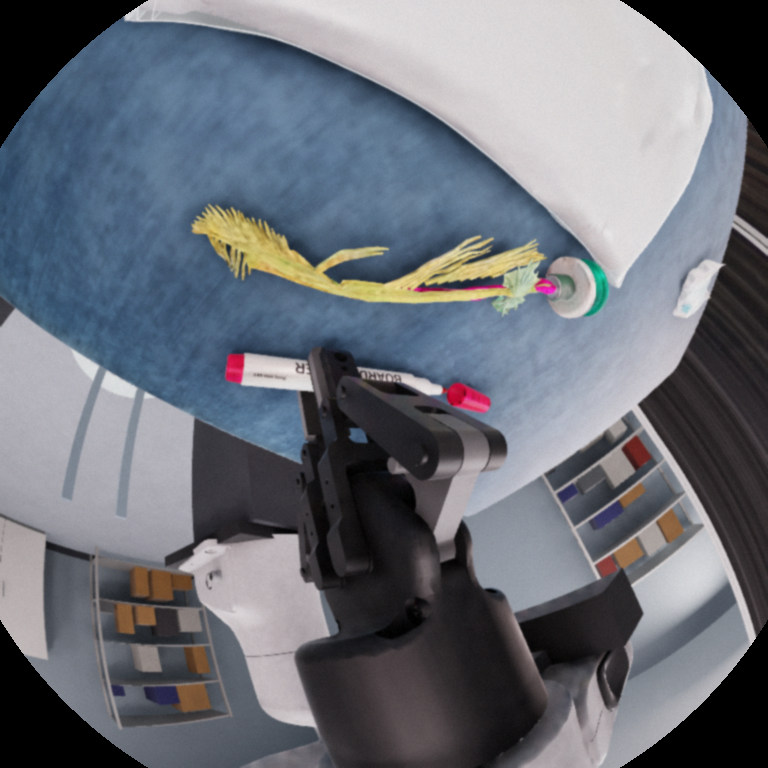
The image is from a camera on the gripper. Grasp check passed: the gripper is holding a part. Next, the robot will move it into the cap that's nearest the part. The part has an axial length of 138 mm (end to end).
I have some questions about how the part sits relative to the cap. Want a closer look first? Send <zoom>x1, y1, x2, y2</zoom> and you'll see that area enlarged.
<zoom>400, 360, 500, 460</zoom>
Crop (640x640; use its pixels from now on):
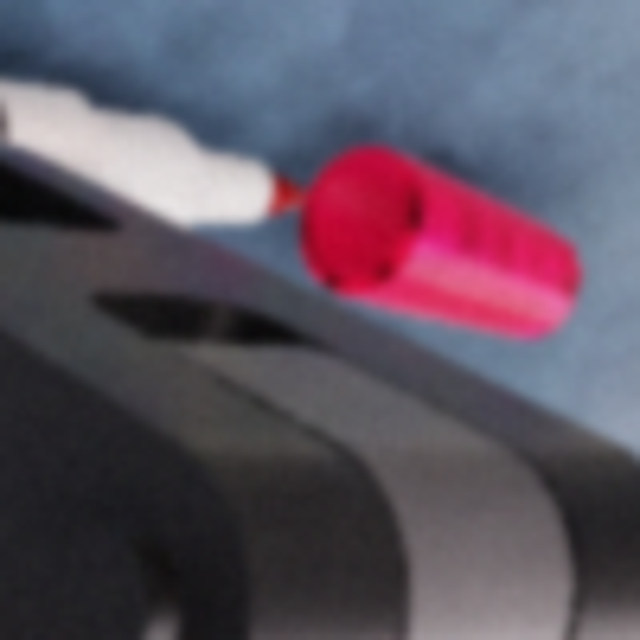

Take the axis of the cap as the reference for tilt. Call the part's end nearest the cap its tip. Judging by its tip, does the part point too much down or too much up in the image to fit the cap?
up

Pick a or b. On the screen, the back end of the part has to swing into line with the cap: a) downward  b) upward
b

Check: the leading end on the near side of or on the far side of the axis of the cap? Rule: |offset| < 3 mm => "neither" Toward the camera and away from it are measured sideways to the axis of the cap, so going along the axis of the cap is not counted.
neither

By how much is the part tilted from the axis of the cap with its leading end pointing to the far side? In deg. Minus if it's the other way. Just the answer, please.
-7

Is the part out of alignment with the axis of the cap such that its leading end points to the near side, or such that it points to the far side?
near side
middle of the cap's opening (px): (359,220)
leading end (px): (302,196)
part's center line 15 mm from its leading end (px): (193,185)
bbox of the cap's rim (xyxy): [312, 163, 407, 277]
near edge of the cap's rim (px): (403,236)
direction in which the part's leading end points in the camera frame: [0.85, 0.09, 0.51]
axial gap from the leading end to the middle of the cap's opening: 0.011 m
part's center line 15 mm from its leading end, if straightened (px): (213,164)
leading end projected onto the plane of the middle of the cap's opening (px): (363,219)
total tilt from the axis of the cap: 13°
